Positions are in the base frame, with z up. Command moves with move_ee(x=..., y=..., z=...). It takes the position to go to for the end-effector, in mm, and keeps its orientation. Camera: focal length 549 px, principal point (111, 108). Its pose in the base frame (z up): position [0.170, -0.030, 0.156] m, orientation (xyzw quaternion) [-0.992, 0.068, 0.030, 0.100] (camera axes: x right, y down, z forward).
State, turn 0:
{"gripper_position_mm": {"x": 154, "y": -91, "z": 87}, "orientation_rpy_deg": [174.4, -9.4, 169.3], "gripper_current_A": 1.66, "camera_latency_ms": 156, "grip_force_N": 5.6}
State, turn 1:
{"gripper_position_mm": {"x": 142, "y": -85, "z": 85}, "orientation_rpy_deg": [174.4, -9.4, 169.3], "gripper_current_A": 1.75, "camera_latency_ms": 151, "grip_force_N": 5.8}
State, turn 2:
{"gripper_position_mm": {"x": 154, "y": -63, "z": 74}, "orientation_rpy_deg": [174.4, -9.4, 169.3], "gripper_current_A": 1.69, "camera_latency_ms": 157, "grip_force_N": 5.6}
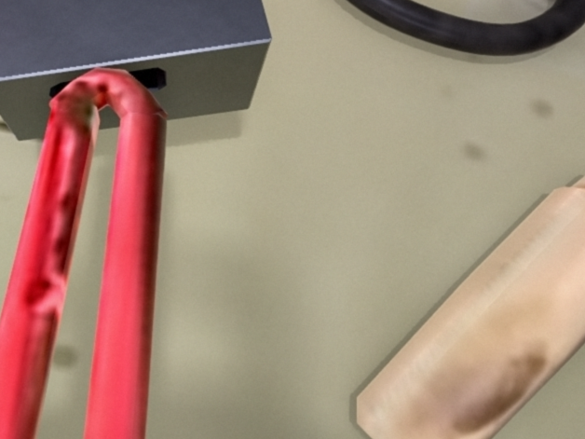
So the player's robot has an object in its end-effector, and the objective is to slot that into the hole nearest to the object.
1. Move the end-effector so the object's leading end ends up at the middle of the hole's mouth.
move_ee(x=152, y=-64, z=65)
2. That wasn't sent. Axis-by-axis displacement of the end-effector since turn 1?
{"x": 12, "y": 22, "z": -11}
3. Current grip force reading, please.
5.6 N
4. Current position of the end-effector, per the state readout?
{"x": 154, "y": -63, "z": 74}
